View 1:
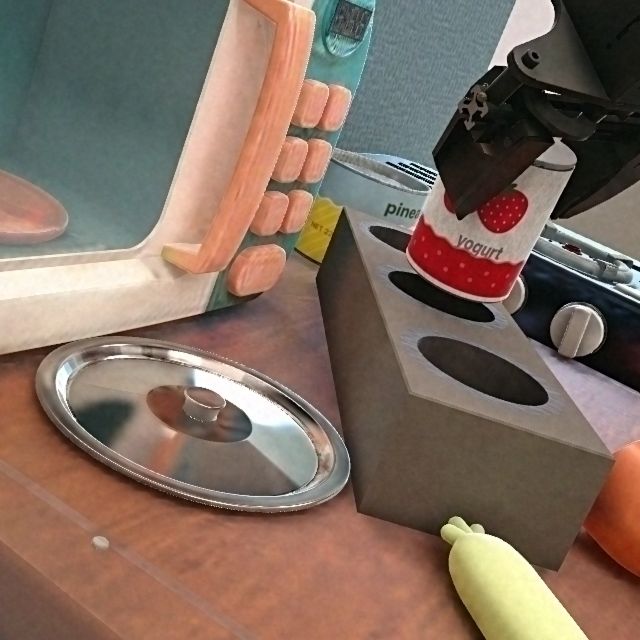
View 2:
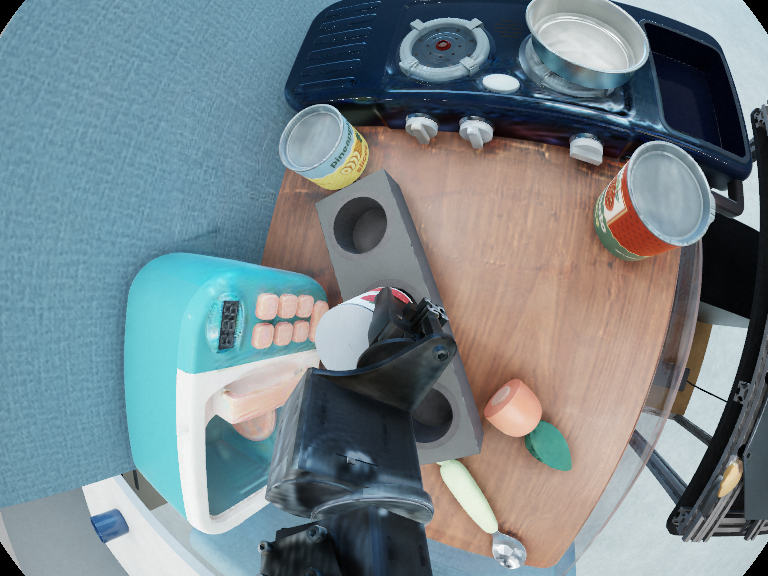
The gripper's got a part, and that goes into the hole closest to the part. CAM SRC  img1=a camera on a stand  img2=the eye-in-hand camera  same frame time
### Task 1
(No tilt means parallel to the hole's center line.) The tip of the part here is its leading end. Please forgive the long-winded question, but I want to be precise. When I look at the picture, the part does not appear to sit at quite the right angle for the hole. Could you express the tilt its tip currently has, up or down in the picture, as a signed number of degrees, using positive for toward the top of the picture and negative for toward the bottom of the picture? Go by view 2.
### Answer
+12°

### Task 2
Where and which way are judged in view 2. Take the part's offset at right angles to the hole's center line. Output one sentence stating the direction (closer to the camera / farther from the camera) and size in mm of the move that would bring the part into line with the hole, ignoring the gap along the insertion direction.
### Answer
Move it 2 mm farther from the camera.
